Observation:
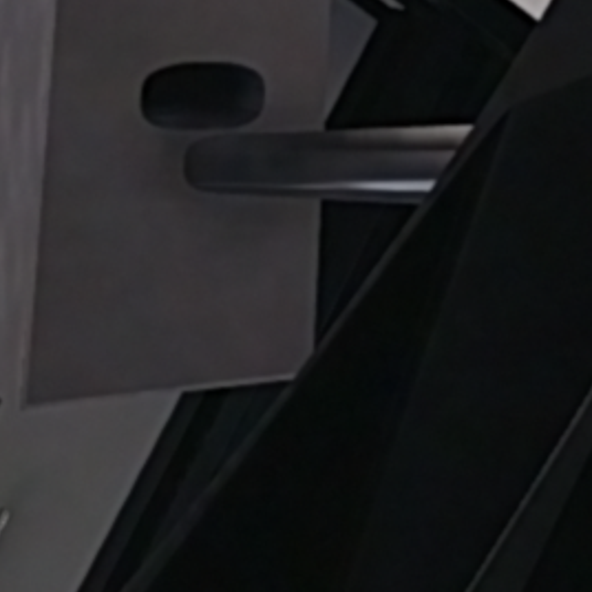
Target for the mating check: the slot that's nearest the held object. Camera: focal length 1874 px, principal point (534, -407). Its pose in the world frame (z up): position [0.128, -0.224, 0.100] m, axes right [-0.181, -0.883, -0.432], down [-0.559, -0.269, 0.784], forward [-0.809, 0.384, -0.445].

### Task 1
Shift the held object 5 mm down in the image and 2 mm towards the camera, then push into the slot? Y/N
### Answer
No. That move goes the wrong way. Tilt the held object's rear end 5° down in the image and 8° away from the camera, pivoting on its leading end. Shift the held object 5 mm up in the image and 2 mm towards the camera. Then guide it straight in.
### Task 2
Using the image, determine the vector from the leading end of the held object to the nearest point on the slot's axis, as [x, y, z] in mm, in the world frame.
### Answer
[2.7, 2.2, -4.4]
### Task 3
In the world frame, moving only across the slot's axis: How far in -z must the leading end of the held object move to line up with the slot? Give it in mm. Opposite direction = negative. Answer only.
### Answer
4
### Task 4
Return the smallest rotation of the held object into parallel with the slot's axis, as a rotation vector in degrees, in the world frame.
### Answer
[-1, -1, -9]
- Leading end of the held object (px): (228, 163)
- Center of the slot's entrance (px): (204, 95)
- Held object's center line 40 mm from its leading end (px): (416, 161)
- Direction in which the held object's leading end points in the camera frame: [-0.47, 0.26, 0.84]
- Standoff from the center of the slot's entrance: 4 mm
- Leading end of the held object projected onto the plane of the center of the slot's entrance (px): (208, 158)
